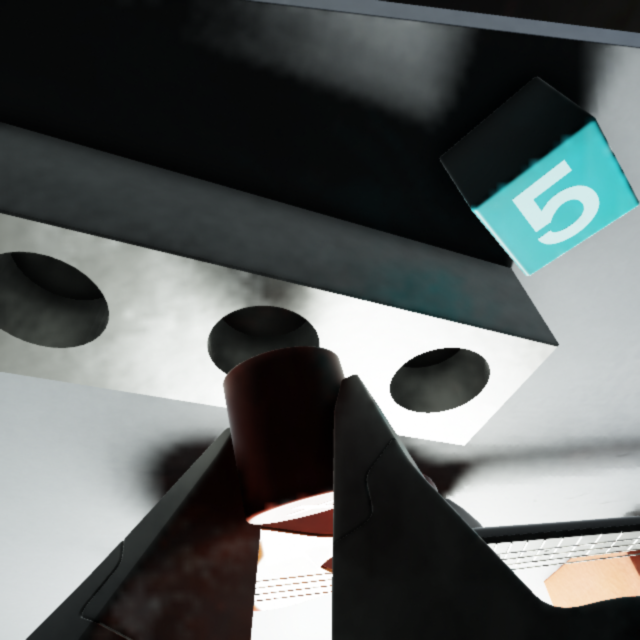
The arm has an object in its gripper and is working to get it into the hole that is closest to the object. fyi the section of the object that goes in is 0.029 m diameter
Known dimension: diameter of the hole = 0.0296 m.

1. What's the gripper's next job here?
Tilt the object's back end 12° to the left and 19° nearer to the camera, pivoting on its leading end. Shift the object 4.6 mm to the left and 3.0 mm further from the camera. Then push it straight in.
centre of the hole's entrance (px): [264, 347]
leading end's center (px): [281, 371]
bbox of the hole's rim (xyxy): [207, 306, 319, 383]
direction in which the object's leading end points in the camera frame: [-0.24, -0.85, 0.46]
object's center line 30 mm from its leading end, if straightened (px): [282, 484]
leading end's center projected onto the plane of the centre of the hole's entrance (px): [281, 340]
